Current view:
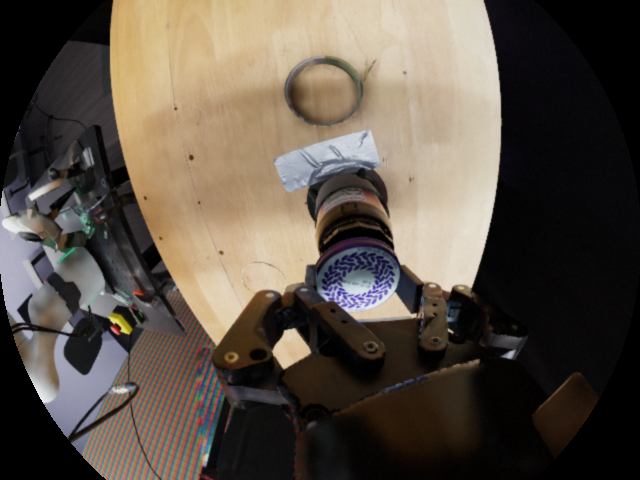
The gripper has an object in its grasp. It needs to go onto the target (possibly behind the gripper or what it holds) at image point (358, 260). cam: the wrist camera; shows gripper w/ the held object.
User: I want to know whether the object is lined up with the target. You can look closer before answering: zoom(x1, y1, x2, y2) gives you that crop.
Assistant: zoom(280, 190, 430, 340)
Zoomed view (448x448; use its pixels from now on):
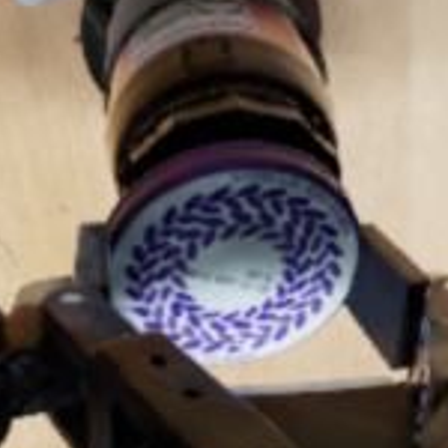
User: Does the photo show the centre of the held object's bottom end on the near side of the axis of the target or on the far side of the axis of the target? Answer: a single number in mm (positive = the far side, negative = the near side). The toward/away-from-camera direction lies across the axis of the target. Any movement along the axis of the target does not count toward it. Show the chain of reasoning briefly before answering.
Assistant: Leading end at [230, 254], target at [233, 210]
Gap along the axis ≈ 10.8 mm
Pushed straight on, it lands at [226, 229]
Its miss has a component of 17.8 px to the far side
Scale that way ≈ 3.04 px/mm
Offset = 17.8 / 3.04 = 5.9 mm
Answer: 5.9
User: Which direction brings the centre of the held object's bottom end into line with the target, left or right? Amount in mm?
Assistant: 2.5 mm right
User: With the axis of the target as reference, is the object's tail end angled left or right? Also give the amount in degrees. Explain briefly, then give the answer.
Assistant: Leading end at [230, 254]
10 mm back along its center line: [236, 280]
If it were straight, that would be at [233, 280]
The difference has a component of 3.0 px right
At about 4.15 px/mm, that's 3.0 / 4.15 = 0.7 mm
Its tail end leans asin(0.7 / 10) = 4° that way, so its leading end points left
Answer: 4° right
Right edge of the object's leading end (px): [355, 228]
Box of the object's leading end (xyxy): [98, 139, 355, 345]
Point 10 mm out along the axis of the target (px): [237, 233]
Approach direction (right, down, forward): [0.05, -0.50, 0.86]
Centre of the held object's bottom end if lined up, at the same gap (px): [237, 235]
